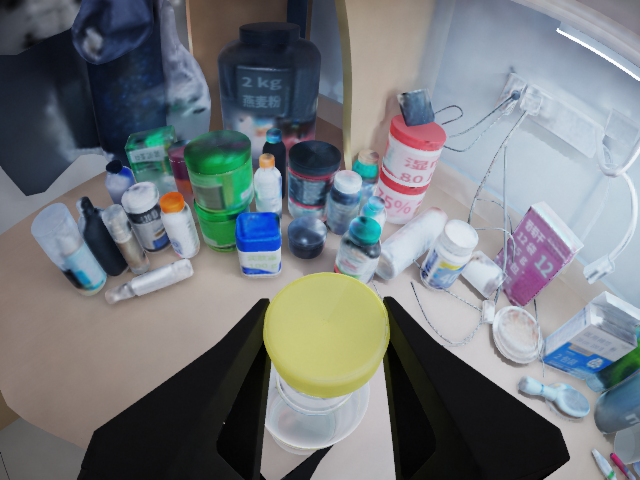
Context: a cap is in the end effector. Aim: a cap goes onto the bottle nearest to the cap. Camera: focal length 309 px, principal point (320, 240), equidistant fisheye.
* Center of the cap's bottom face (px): (326, 343)
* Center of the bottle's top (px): (320, 361)
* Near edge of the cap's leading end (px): (313, 397)
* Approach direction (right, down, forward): [-0.08, 0.66, 0.75]
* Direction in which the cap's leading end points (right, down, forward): [0.03, 0.66, 0.75]
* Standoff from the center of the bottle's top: 28 mm
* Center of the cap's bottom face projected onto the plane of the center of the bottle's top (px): (320, 366)
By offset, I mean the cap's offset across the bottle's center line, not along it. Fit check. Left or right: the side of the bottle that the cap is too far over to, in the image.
Right
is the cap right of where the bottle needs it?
yes
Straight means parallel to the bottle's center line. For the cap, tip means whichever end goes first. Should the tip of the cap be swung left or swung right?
It should be swung left.
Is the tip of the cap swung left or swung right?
It's swung right.
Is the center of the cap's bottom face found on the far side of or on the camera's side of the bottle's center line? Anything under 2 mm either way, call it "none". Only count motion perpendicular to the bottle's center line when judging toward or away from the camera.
Camera's side
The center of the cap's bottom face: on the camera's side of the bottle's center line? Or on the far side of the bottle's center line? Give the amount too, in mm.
Camera's side, 3 mm
